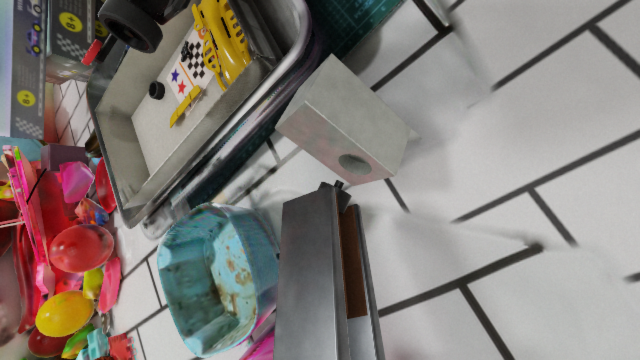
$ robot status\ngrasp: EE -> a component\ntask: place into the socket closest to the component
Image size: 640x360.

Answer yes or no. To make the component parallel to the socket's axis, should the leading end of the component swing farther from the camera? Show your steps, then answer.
If it were straight, the component would be seen about 64° from end-on
It's seen about 82° from end-on
Its back end leans 82 - 64 = 18° farther from the camera, so its leading end points closer to the camera
Final answer: yes
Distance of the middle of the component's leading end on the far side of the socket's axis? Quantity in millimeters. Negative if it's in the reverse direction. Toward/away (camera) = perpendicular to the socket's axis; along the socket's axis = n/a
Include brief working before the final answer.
Leading end at (340, 181), socket at (354, 165)
Gap along the axis ≈ 12.8 mm
Pushed straight in, it lands at (349, 160)
Its miss has a component of 2.4 px closer to the camera
Scale that way ≈ 1.02 px/mm
Offset = 2.4 / 1.02 = 2.4 mm
Final answer: -2.4
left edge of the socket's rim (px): (338, 158)
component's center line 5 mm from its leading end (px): (335, 191)
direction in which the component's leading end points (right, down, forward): [0.45, -0.89, 0.12]
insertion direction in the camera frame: [0.39, -0.83, 0.41]
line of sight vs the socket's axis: 60°
